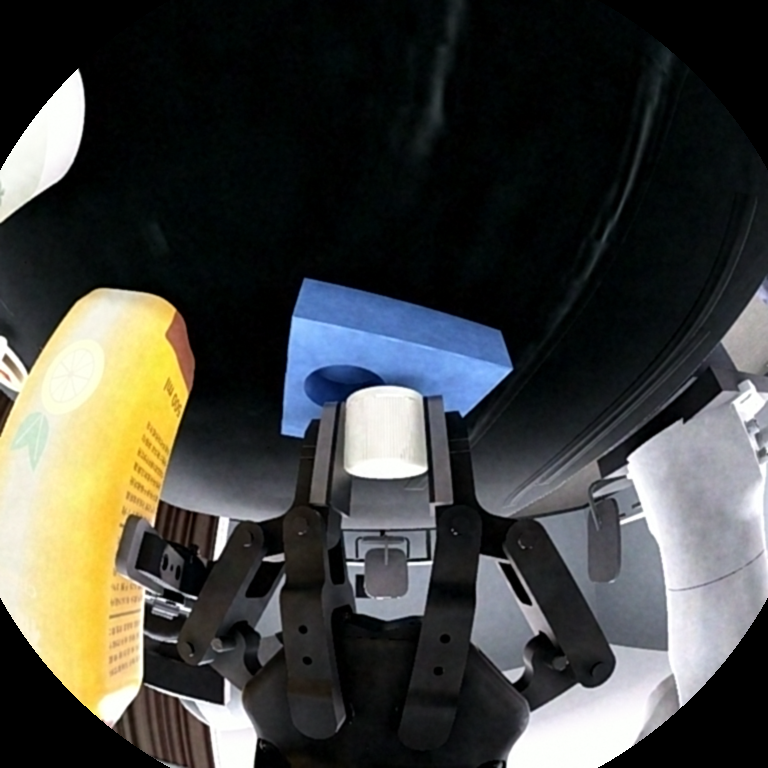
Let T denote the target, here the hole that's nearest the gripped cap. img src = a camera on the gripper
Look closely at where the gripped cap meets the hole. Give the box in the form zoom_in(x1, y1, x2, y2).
zoom_in(280, 250, 540, 510)
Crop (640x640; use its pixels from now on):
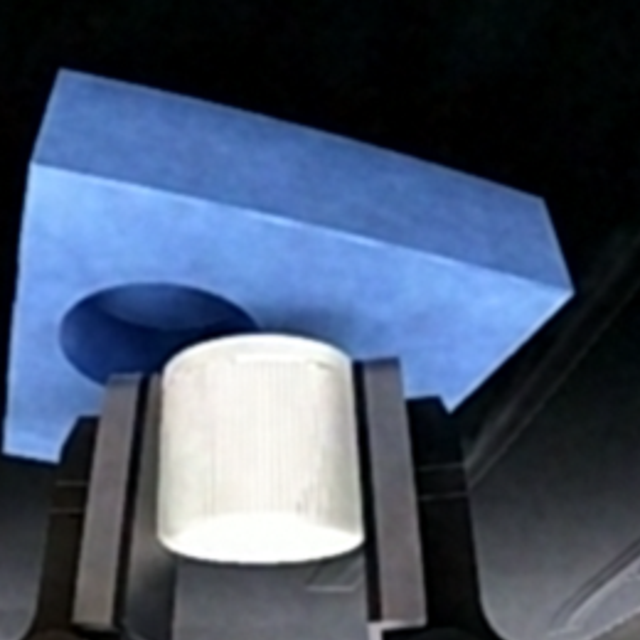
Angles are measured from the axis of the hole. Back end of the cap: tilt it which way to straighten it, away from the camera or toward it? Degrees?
Toward the camera, 7°
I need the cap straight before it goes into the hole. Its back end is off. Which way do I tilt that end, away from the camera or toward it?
Toward the camera.
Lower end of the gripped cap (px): [260, 378]
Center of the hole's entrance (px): [161, 347]
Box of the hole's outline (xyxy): [58, 282, 264, 399]
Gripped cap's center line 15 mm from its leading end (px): [261, 474]
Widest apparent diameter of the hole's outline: 208 px
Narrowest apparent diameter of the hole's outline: 116 px
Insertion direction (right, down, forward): [0.00, -0.82, 0.58]
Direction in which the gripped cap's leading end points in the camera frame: [-0.01, -0.88, 0.47]
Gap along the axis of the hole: 5 mm
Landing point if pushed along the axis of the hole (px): [260, 348]
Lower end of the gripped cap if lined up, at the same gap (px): [158, 378]
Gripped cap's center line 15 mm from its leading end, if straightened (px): [261, 469]
